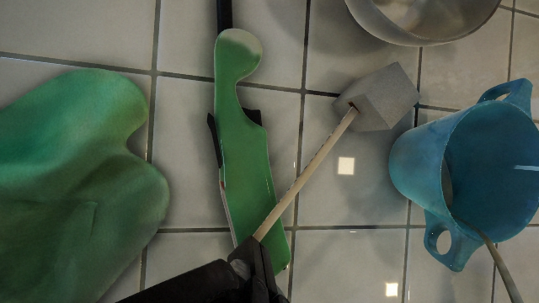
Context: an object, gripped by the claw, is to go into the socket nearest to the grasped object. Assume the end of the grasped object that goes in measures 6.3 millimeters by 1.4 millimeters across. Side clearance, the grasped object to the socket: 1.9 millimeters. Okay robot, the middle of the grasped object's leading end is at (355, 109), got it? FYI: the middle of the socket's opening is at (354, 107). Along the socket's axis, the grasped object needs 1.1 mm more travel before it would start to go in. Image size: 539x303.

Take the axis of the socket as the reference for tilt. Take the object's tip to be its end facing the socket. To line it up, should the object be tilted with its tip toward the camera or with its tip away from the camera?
Tilt it 2° with its tip toward the camera.
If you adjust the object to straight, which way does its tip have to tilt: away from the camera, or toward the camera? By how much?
Toward the camera, 2 degrees
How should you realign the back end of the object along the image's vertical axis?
Tilt it up
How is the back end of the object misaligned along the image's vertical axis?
Tilted down
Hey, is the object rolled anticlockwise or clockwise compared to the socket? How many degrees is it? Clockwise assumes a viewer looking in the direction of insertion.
Can't tell exactly from this view: somewhere between 30 degrees clockwise and 23 degrees anticlockwise. I'd look again from closer, or from another side.
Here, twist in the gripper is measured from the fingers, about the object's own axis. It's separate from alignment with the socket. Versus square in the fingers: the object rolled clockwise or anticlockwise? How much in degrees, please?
Unclear from this view: somewhere between 8 degrees clockwise and 45 degrees anticlockwise. A closer look or another angle would help.
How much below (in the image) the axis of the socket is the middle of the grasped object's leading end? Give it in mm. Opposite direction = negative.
1.5
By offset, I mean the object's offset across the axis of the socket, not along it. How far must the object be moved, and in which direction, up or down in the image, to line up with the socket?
1.5 mm up
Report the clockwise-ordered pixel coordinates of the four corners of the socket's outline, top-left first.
(348, 103), (352, 101), (360, 112), (355, 113)
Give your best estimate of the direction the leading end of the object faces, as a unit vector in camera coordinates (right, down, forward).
[0.62, -0.75, 0.21]
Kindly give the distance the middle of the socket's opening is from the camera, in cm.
19.8 cm
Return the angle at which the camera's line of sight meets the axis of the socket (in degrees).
60
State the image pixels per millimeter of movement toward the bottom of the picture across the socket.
1.3
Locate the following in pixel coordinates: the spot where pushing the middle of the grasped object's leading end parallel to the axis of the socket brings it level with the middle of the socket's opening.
(356, 108)
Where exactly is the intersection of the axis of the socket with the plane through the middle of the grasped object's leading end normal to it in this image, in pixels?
(353, 108)
